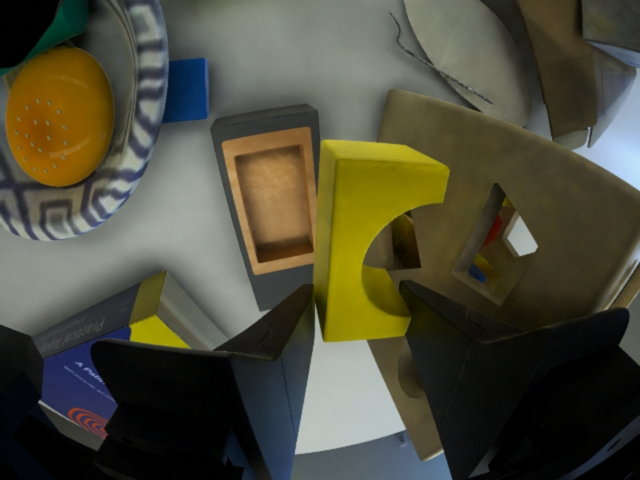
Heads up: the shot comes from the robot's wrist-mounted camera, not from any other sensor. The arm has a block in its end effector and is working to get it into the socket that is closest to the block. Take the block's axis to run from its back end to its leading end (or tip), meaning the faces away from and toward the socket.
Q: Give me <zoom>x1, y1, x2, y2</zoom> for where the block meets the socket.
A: <zoom>170, 30, 480, 340</zoom>
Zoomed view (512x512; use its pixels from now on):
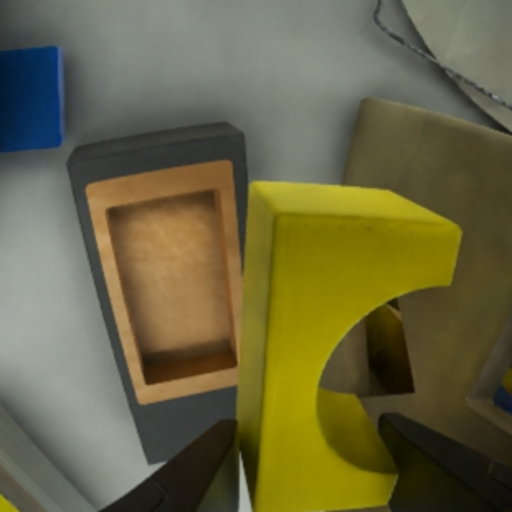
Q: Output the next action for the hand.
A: Swing the block's back end 4.8° to the right and 7.3° further from the camera, pivoting on its leading end. Twist it 8.4° anticlockwise, as seen from its back end. Move the block 28 mm to the left and 5 mm further from the camera. Then guide it straight in.
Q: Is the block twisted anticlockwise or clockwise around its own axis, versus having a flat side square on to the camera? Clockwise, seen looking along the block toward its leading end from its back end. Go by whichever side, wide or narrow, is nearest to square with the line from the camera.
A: Clockwise
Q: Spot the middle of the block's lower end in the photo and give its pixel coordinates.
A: (307, 319)
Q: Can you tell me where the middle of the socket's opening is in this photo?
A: (177, 296)
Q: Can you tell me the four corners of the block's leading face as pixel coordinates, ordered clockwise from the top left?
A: (248, 179), (391, 189), (348, 424), (234, 429)
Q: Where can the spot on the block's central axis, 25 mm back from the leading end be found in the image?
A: (339, 382)
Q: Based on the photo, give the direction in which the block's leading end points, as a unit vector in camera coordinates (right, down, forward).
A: [-0.12, -0.49, 0.86]
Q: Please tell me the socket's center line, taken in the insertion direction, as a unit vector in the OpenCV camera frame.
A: [-0.24, -0.55, 0.80]
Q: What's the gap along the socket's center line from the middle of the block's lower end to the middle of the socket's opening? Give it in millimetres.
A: 44 mm
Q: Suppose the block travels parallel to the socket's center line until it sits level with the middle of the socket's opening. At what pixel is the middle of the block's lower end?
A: (256, 244)
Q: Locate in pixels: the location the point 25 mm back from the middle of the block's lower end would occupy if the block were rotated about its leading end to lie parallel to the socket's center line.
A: (353, 390)
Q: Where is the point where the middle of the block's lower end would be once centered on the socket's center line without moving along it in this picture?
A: (201, 387)
